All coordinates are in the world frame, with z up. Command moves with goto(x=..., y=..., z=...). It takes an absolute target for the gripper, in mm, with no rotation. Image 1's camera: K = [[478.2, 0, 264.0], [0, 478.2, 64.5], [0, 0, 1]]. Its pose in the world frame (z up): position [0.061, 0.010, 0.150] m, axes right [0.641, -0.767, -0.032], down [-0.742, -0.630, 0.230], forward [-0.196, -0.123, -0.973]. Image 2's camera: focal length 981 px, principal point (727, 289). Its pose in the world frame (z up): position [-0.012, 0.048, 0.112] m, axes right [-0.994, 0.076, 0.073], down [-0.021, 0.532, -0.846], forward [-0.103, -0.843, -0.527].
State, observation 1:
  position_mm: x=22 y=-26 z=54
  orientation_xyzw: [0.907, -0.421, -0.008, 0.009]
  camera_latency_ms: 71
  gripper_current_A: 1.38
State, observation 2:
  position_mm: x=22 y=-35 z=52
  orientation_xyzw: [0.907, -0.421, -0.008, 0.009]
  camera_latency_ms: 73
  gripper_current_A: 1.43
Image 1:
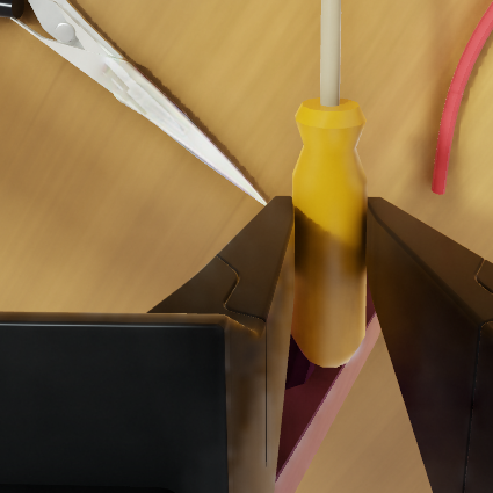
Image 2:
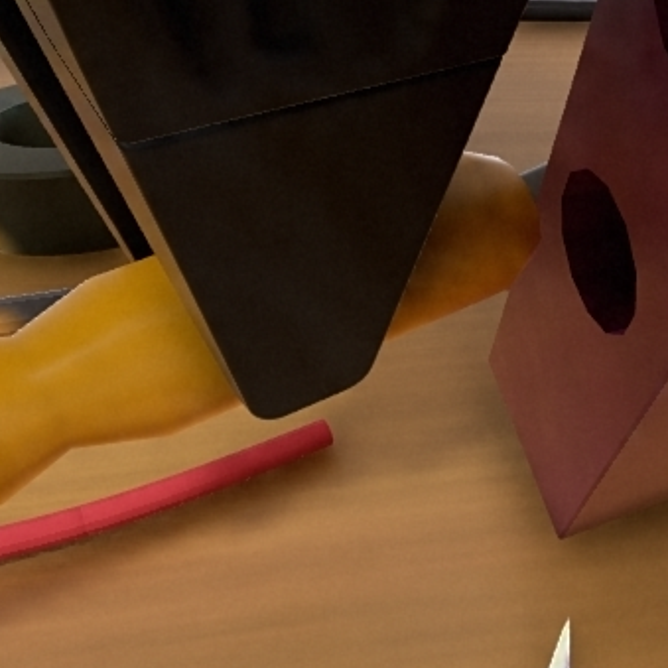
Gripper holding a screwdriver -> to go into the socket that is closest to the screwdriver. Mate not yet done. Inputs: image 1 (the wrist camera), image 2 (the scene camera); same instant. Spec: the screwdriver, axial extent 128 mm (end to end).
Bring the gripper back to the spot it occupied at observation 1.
goto(x=22, y=-26, z=54)
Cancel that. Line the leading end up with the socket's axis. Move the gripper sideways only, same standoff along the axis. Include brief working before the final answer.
Now at x=22 y=-35 z=52
Move by x=-5 y=10 z=-2
x: 22 - 5 = 17
y: -35 + 10 = -25
z: 52 - 2 = 50
So: goto(x=17, y=-25, z=50)
